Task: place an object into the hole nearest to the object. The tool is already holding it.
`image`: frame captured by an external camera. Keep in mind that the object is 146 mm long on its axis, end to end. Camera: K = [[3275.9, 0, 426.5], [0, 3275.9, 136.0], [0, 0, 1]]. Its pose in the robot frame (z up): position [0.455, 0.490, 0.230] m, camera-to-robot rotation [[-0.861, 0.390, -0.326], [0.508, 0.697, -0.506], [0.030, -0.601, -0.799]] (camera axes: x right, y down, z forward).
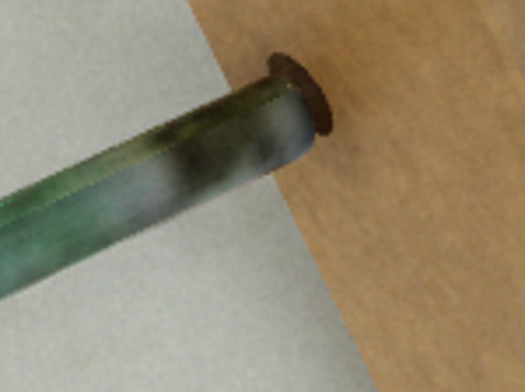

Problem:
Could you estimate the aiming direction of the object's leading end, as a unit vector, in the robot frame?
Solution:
[-0.97, -0.15, -0.19]
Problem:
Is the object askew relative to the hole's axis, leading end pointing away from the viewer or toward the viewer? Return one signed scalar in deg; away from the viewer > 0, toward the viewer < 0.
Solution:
8
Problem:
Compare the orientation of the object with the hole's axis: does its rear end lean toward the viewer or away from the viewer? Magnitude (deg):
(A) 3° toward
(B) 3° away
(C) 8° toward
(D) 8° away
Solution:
C
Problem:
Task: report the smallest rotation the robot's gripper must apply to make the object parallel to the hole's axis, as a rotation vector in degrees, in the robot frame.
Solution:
[-2, 11, 4]
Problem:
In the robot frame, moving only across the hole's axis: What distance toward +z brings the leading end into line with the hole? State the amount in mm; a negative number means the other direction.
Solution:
1.9
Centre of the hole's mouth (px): [300, 94]
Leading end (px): [295, 111]
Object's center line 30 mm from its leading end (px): [34, 233]
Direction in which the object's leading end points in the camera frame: [0.75, -0.37, 0.55]
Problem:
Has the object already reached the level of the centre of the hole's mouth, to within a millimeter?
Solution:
Yes
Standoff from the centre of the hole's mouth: 0.8 mm
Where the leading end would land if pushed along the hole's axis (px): [301, 107]
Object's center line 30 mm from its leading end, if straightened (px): [48, 289]
